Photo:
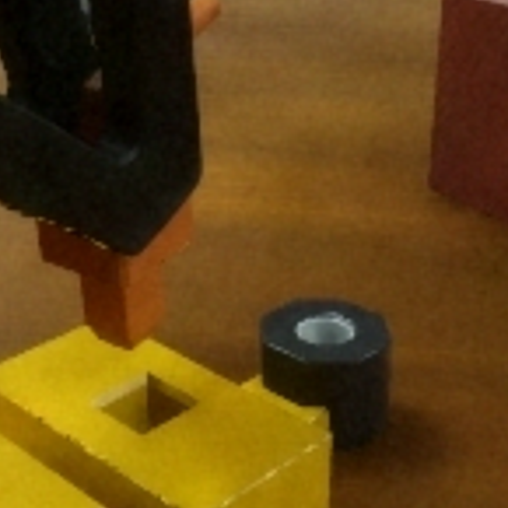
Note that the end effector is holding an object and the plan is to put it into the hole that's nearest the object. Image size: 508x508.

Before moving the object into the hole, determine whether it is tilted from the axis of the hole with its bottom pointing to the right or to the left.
Right

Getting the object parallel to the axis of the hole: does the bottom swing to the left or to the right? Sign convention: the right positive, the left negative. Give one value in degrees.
-4

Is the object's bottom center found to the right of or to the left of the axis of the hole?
Left

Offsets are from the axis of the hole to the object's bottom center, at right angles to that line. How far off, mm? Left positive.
2 mm

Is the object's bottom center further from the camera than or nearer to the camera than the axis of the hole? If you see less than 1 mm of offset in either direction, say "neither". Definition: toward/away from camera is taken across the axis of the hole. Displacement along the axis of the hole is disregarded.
Further

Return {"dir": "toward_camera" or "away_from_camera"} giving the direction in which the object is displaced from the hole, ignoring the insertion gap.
{"dir": "away_from_camera"}

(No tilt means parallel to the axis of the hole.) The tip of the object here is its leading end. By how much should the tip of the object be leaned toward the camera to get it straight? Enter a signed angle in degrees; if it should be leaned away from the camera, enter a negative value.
4°

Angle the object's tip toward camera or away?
toward
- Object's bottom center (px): (127, 336)
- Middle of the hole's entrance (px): (144, 402)
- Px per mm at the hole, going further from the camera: 4.2
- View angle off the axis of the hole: 57°
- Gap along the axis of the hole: 0.006 m
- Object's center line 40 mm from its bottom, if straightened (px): (118, 50)
